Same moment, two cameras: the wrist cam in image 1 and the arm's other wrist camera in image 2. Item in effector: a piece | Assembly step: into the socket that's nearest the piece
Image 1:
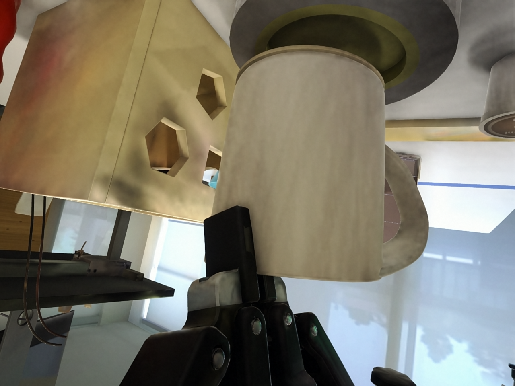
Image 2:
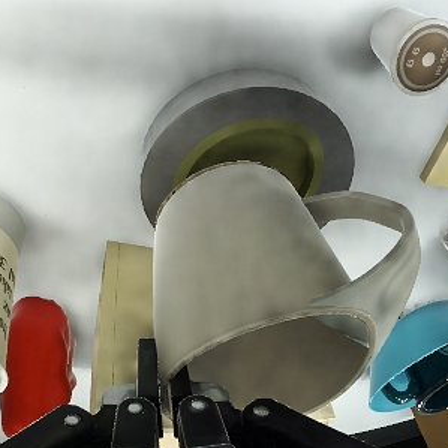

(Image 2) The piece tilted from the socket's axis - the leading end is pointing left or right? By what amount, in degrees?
Left, 1.3°
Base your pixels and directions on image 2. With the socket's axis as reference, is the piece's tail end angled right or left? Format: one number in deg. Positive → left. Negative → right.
-1.3
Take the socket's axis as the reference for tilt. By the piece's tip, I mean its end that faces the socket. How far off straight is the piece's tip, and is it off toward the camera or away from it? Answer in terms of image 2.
3.5°, away from the camera
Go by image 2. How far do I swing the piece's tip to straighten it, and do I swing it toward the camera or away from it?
3.5°, toward the camera
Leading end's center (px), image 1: (307, 90)
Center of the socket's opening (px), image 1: (331, 63)
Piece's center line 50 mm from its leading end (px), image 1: (298, 173)
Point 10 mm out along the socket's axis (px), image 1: (329, 77)
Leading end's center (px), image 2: (228, 224)
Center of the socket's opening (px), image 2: (252, 188)
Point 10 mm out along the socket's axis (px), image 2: (255, 198)
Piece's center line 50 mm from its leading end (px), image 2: (246, 290)
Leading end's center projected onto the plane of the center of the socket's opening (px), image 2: (220, 191)
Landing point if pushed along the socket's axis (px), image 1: (314, 46)
